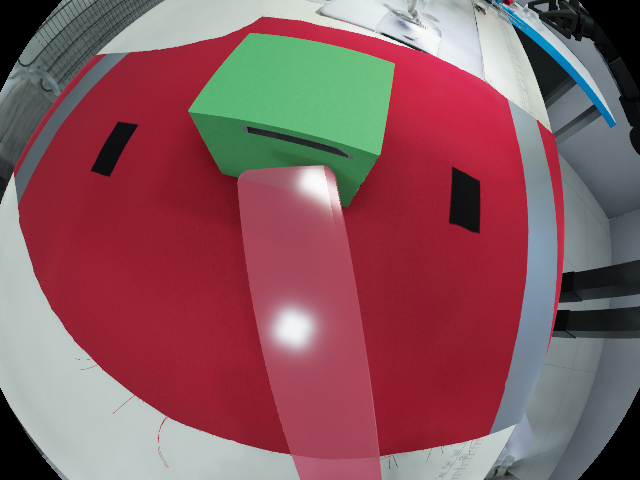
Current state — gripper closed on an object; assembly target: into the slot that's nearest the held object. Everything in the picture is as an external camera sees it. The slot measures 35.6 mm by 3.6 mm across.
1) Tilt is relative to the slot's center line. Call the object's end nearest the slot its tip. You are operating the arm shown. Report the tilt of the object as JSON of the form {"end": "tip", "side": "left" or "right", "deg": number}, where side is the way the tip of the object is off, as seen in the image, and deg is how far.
{"end": "tip", "side": "left", "deg": 26}
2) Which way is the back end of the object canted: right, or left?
It's canted right.
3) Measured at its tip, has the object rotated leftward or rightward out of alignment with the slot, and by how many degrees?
Leftward, 26°
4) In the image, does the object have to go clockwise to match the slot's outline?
No.
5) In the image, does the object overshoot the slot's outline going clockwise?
Yes.
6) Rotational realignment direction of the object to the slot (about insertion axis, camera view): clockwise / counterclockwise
counterclockwise
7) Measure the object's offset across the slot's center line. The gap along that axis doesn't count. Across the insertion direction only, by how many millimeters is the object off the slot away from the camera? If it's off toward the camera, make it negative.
+7.0 mm
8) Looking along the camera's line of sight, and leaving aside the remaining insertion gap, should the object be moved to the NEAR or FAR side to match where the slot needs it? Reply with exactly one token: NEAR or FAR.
NEAR
